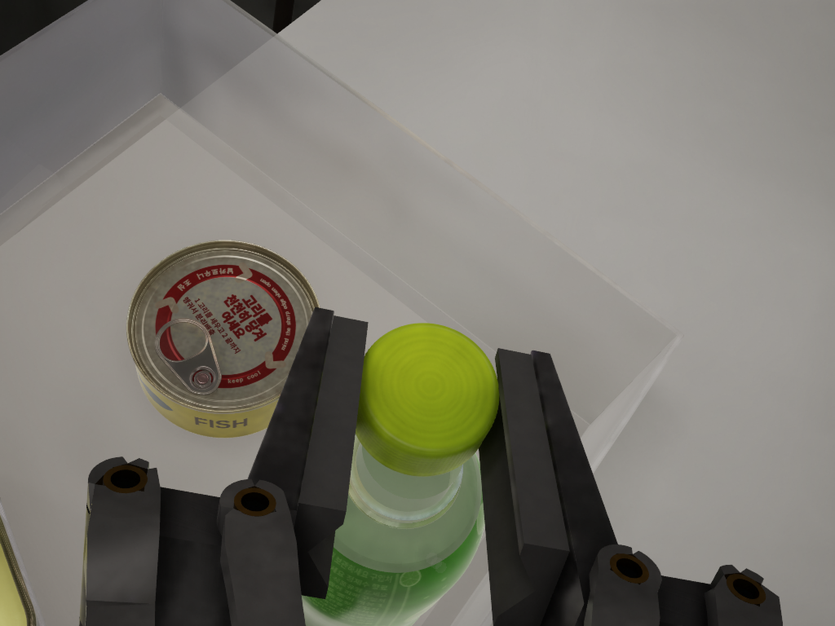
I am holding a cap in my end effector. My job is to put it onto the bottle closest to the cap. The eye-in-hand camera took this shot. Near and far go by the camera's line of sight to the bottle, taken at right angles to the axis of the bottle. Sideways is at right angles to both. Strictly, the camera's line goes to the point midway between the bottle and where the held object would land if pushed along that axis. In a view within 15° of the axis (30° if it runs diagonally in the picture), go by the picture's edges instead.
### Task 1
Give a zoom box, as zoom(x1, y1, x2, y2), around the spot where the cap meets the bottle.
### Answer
zoom(260, 310, 530, 580)
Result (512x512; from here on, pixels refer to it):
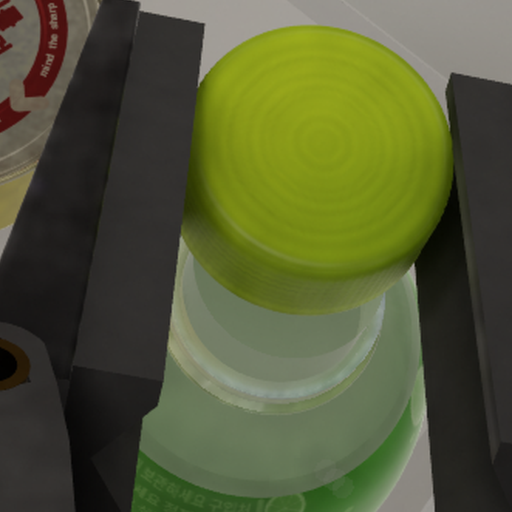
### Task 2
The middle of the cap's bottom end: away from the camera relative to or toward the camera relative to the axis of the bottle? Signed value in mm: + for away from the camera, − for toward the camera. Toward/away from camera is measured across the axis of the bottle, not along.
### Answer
-3.1
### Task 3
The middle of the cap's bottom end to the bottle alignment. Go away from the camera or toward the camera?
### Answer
Away
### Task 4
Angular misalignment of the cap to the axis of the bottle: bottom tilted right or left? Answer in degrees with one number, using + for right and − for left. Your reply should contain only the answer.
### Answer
0
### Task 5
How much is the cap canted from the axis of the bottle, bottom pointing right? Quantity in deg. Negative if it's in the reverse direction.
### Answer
0
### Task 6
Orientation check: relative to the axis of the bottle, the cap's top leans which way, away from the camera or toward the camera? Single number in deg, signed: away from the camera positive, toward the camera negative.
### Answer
0
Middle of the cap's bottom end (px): (302, 186)
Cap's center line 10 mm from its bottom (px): (317, 153)
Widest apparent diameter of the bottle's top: 197 px
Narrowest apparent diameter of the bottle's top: 184 px
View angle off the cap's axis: 23°
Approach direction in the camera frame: [-0.17, 0.45, 0.88]
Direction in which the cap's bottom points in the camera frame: [-0.17, 0.45, 0.88]
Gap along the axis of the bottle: 31.1 mm
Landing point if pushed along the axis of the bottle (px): (260, 271)
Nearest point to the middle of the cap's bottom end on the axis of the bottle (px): (336, 175)
